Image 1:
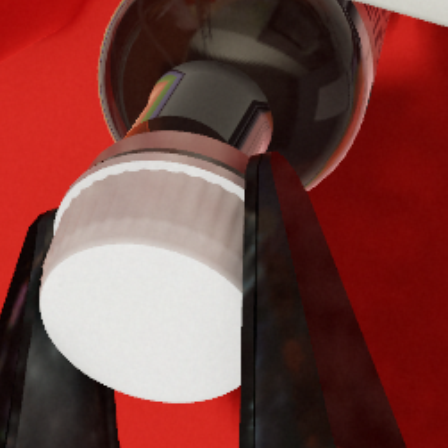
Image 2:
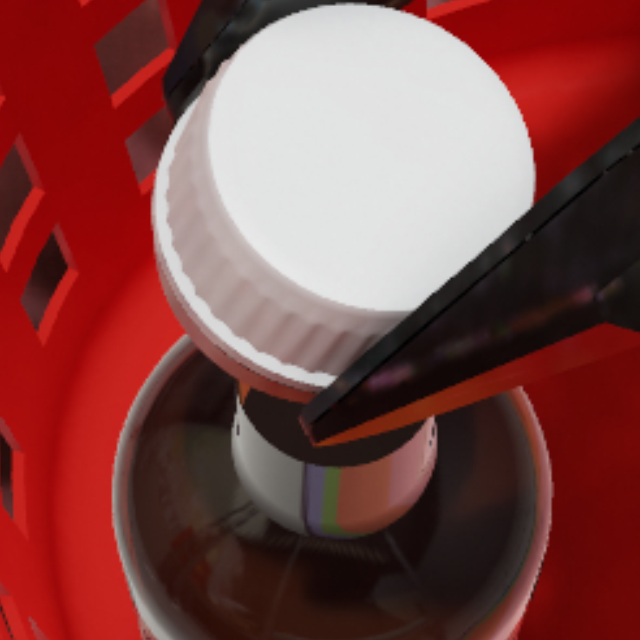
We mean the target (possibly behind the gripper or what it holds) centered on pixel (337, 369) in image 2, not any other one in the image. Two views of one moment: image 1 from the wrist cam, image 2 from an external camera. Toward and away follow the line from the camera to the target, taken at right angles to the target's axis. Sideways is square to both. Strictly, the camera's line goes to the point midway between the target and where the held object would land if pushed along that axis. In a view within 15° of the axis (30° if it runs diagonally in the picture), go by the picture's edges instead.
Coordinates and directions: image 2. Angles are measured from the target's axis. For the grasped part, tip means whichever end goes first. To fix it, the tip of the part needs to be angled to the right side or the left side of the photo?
It needs to be angled to the right side.
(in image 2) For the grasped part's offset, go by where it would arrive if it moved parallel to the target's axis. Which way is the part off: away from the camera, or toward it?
away
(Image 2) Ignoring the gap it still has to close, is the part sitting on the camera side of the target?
No
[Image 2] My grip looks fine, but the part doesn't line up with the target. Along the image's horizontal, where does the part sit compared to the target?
To the left of it.
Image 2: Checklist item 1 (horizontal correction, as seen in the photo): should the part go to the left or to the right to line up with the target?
Right
